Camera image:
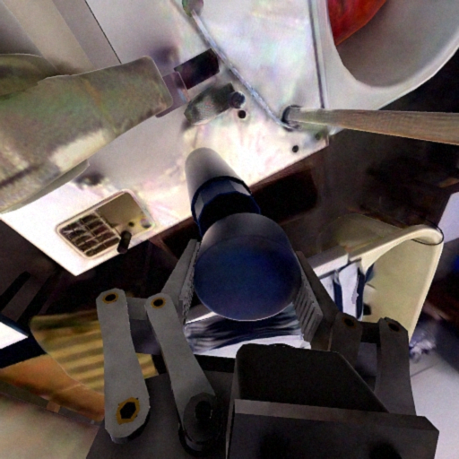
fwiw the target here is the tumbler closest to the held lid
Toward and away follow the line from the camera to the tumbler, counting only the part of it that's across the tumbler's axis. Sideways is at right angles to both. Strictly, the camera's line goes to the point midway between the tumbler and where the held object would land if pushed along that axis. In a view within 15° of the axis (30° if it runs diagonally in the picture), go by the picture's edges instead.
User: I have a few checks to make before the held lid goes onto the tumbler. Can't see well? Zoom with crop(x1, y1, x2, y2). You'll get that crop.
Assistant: crop(170, 140, 310, 280)
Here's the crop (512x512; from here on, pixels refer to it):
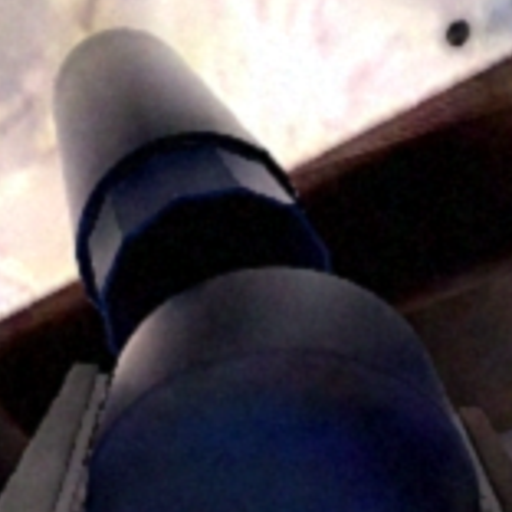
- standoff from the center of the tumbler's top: 43.1 mm
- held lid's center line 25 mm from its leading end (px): (277, 496)
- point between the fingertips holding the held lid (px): (270, 423)
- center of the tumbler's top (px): (219, 300)
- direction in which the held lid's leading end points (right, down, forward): [0.03, -0.46, 0.89]
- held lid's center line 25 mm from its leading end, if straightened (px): (313, 501)
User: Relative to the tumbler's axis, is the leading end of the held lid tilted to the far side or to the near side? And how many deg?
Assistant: far side, 9°
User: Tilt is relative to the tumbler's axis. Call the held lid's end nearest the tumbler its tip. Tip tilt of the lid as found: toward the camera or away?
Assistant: As found, the tip is tilted 9° away from the camera.
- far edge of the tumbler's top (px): (259, 384)
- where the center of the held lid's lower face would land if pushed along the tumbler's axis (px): (223, 312)
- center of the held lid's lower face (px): (272, 415)
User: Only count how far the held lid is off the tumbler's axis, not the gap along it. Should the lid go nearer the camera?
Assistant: Yes
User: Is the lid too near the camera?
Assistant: No
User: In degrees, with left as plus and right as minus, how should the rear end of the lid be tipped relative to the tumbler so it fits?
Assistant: -12°
